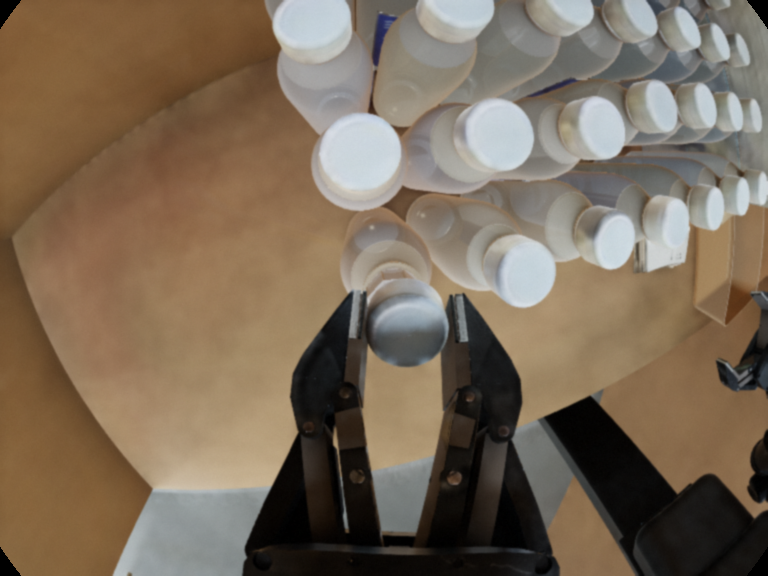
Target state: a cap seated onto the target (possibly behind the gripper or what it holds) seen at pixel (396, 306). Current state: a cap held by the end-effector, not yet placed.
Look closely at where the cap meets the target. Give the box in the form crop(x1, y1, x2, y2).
crop(340, 260, 460, 380)
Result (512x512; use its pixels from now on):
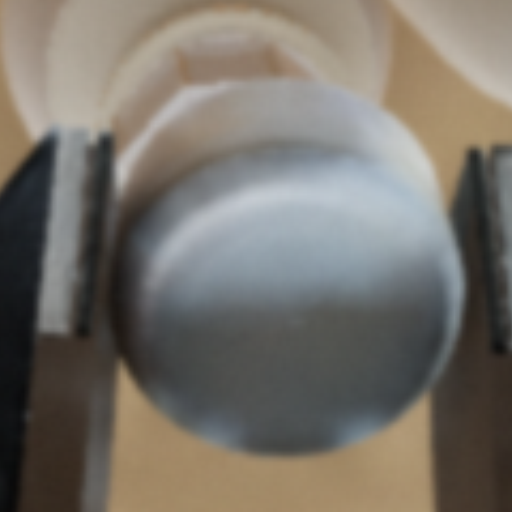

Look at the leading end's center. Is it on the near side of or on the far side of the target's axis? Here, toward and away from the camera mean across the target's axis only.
Far side
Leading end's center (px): [280, 229]
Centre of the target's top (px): [241, 199]
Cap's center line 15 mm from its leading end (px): [286, 303]
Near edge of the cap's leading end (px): [232, 81]
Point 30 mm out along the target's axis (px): [283, 338]
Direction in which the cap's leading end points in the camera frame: [0.02, -0.37, 0.93]
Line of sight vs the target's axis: 23°
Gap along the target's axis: 4.5 mm
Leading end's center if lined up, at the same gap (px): [247, 217]
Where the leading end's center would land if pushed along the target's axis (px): [274, 212]
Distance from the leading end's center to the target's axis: 3.6 mm
